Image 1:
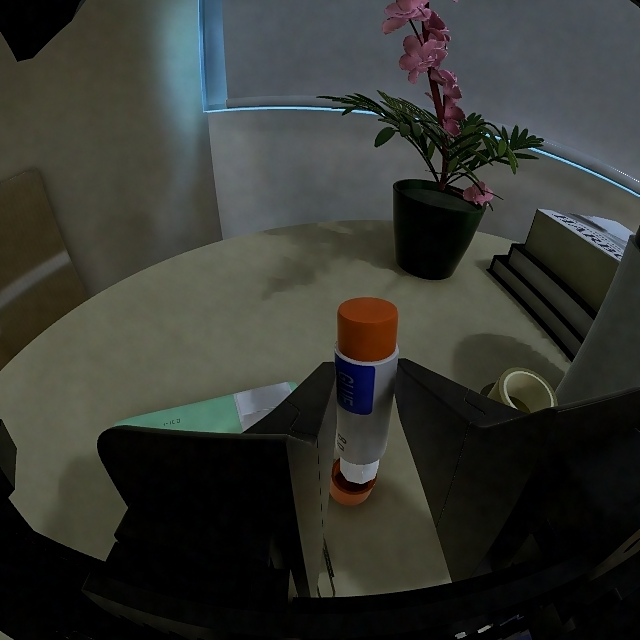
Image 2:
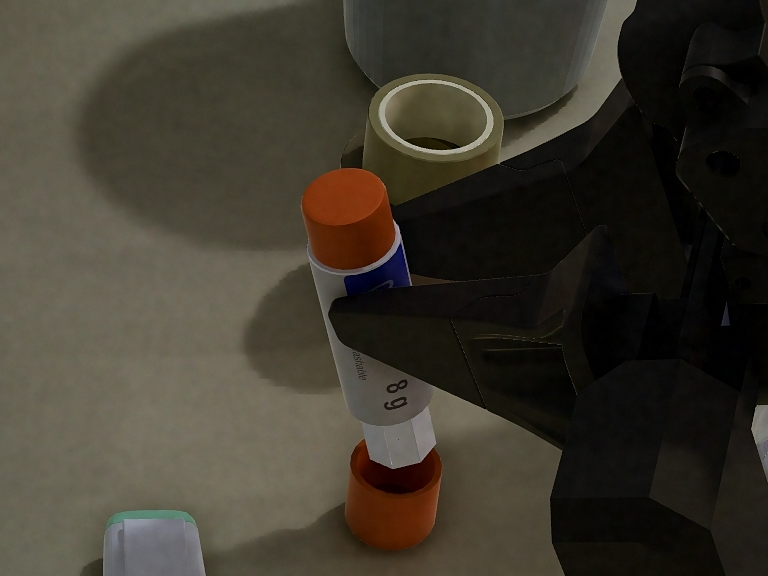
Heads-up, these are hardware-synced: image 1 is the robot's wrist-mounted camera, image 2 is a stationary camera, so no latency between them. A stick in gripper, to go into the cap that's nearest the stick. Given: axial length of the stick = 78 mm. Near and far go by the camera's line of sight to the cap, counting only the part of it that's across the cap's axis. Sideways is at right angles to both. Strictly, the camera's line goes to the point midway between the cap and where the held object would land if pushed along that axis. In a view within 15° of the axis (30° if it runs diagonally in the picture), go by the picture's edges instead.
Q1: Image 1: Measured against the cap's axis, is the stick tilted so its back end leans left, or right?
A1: left
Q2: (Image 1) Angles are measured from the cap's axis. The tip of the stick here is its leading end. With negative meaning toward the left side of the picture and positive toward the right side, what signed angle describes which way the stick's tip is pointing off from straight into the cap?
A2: +8.6°
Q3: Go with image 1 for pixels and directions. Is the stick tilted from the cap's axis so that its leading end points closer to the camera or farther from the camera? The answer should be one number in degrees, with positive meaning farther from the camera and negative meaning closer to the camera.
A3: -11.1
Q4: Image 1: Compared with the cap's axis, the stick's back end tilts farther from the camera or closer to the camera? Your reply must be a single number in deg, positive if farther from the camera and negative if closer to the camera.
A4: 11.1
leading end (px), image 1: [359, 468]
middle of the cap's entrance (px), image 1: [354, 473]
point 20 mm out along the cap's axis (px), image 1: [360, 456]
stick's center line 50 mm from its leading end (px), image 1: [365, 382]
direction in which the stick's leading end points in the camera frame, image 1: [0.04, 0.89, 0.46]
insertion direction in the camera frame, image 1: [-0.03, 0.76, 0.65]
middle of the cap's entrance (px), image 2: [396, 464]
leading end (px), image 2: [400, 441]
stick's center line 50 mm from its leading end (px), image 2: [364, 288]
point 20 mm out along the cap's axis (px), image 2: [403, 405]
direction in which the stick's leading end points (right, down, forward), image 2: [0.16, 0.70, 0.69]
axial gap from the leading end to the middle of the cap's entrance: 6.4 mm
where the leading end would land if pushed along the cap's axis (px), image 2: [398, 460]
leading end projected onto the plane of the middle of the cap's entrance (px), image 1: [357, 473]
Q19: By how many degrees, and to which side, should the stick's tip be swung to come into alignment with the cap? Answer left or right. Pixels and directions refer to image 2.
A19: 13.8 degrees, left
